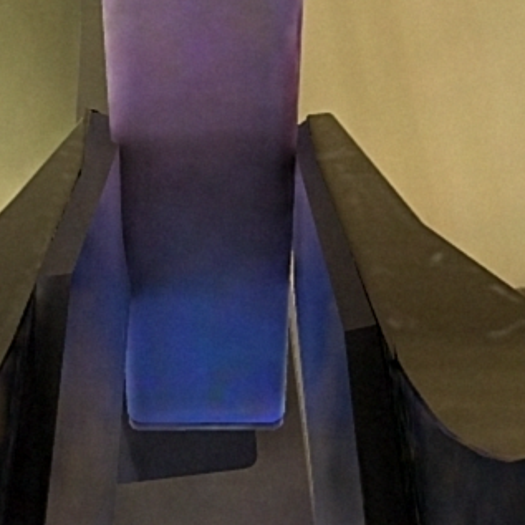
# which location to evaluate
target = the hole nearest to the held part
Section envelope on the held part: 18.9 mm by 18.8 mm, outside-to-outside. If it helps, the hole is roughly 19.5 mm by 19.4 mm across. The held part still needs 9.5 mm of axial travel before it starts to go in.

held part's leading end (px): [205, 366]
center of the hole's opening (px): [178, 410]
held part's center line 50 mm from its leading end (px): [203, 60]
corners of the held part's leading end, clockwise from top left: [135, 308], [275, 307], [283, 431], [129, 431]
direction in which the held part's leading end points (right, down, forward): [0.01, 0.82, 0.58]
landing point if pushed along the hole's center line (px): [215, 413]
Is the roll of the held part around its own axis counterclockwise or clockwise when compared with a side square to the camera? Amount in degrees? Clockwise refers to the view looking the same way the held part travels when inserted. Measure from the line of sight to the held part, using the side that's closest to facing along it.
0 degrees
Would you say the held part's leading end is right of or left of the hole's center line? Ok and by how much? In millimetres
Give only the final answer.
right, 4.6 mm
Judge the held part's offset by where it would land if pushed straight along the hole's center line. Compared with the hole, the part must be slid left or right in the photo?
Left
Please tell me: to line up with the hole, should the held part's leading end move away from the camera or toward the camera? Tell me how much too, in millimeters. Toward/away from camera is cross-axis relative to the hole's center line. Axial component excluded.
away, 1.9 mm
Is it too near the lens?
Yes
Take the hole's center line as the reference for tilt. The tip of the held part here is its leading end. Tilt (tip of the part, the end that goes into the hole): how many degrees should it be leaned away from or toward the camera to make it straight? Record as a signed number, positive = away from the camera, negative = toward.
-2°
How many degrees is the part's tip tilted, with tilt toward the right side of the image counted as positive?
-7°
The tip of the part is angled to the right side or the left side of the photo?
It is angled to the left side.
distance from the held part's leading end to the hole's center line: 5.0 mm
